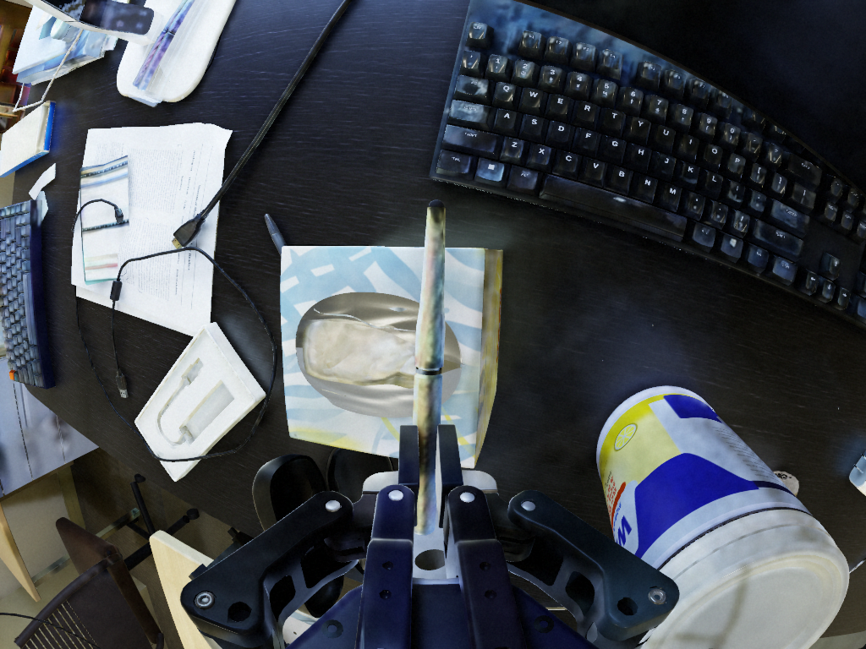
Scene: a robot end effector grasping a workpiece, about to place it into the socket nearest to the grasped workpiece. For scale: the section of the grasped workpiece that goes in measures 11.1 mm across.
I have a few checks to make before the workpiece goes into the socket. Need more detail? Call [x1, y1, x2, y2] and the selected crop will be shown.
[320, 450, 500, 630]
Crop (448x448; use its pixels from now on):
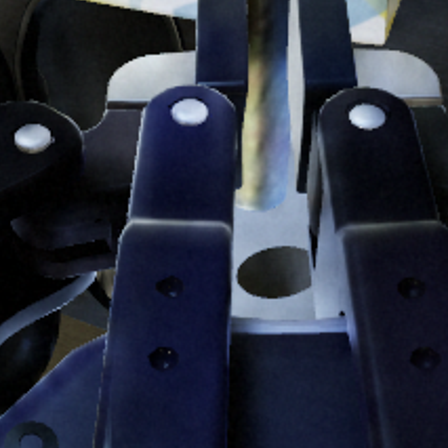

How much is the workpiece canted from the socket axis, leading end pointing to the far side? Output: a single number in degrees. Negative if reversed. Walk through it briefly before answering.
If it were straight, the workpiece would be seen about 55° from end-on
It's seen about 54° from end-on
Its back end leans 55 - 54 = 1° to the near side, so its leading end points to the far side
So: 1

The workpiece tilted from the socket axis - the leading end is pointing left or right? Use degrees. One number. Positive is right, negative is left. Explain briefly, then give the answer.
Leading end at x=255, y=197
30 mm back along its center line: x=261, y=54
If it were straight, that would be at x=231, y=55
The difference has a component of 30.2 px right
At about 5.96 px/mm, that's 30.2 / 5.96 = 5.1 mm
Its back end leans asin(5.1 / 30) = 10° that way, so its leading end points left
So: -10
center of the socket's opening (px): x=278, y=271
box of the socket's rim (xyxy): [236, 246, 320, 298]
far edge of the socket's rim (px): x=273, y=246
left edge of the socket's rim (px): x=236, y=278
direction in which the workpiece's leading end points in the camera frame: [-0.04, 0.99, 0.14]
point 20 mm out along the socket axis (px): x=263, y=188
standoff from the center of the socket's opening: 18.6 mm
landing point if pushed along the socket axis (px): x=270, y=273
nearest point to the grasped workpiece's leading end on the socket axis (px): x=265, y=195
